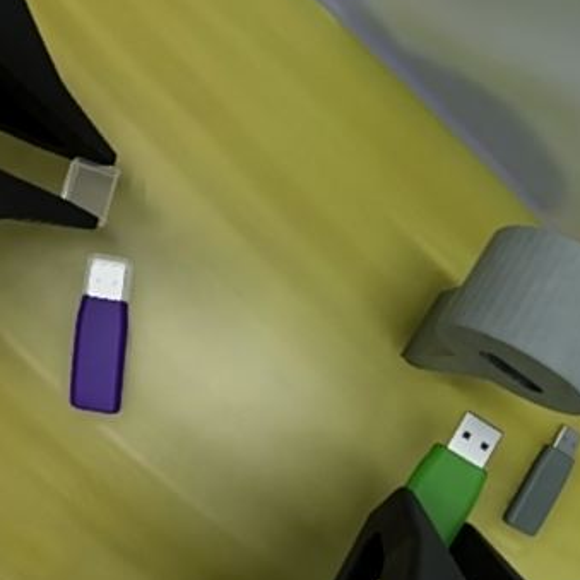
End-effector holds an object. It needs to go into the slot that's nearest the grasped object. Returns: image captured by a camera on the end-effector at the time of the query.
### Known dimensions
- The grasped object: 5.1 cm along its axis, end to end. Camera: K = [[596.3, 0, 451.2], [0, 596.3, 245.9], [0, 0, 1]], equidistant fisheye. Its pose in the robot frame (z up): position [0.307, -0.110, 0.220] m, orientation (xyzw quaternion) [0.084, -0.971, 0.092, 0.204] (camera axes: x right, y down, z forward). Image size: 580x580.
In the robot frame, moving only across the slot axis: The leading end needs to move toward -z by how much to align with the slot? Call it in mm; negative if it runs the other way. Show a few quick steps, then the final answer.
Move to the right ≈ -0.1 mm, along [-0.80, 0.39, 0.46]
Move away from the viewer ≈ -4.7 mm, along [-0.41, 0.20, -0.89]
z: -0.1 × 0.46 + -4.7 × -0.89 = 4.1 mm
=> -4.1
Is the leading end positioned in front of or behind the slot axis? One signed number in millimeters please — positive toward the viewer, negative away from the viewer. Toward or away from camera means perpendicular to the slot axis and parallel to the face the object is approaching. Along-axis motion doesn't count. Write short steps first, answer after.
Leading end at (484, 421), slot at (511, 372)
Gap along the axis ≈ 14.3 mm
Pushed straight in, it lands at (509, 376)
Its miss has a component of 4.0 px away from the viewer
Scale that way ≈ 0.85 px/mm
Offset = 4.0 / 0.85 = 4.7 mm
=> -4.7
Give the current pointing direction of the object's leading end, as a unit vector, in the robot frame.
[-0.44, -0.90, -0.02]
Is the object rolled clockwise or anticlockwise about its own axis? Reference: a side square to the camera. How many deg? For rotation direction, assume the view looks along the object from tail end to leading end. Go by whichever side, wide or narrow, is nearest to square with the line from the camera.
18 degrees clockwise
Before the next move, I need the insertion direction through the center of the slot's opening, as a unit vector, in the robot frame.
[-0.44, -0.90, 0.00]
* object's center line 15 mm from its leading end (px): (455, 469)
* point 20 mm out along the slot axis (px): (474, 437)
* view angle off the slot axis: 77 degrees
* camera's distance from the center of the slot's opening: 16.0 cm
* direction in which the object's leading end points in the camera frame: [0.51, -0.78, 0.37]
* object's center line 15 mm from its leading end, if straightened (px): (455, 469)
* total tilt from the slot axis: 1 degree
